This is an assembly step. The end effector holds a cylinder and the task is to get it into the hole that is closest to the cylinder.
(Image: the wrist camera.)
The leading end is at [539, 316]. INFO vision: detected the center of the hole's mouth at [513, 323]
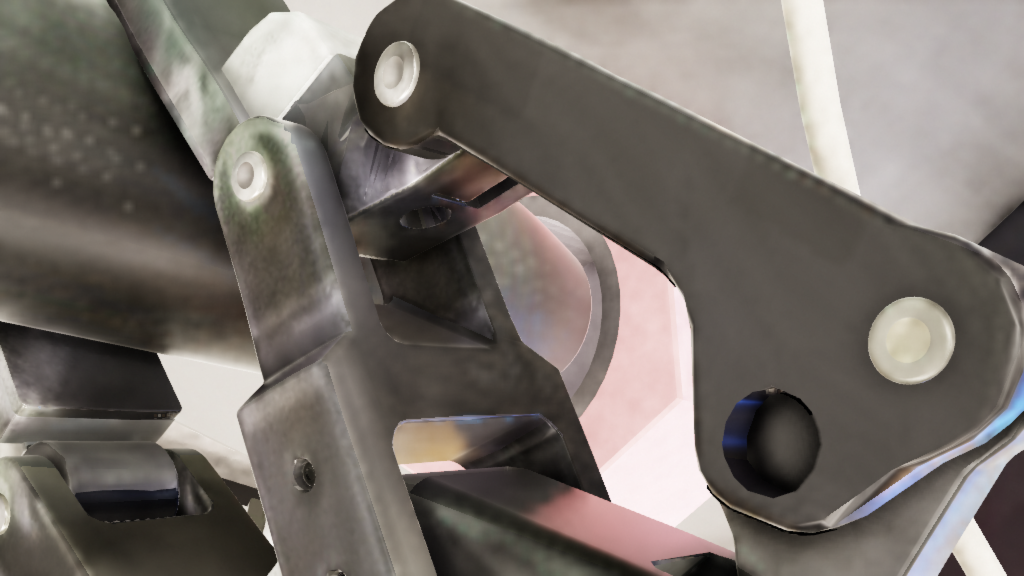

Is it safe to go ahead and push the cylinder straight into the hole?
No. Shift the cylinder 2.5 mm down in the image and 9.8 mm farther from the camera. Then slide it straight in.

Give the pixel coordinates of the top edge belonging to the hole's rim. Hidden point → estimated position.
[543, 216]

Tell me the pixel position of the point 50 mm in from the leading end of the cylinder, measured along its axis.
[315, 245]

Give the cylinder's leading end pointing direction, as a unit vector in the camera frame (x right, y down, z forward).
[0.66, 0.22, 0.72]

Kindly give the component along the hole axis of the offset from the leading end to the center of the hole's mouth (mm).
4.3 mm

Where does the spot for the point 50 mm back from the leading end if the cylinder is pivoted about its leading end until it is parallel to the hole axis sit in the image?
[314, 250]

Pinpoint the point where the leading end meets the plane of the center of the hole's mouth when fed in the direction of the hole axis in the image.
[555, 321]

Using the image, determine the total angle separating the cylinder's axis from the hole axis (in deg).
1°

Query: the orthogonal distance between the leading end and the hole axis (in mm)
10.1 mm
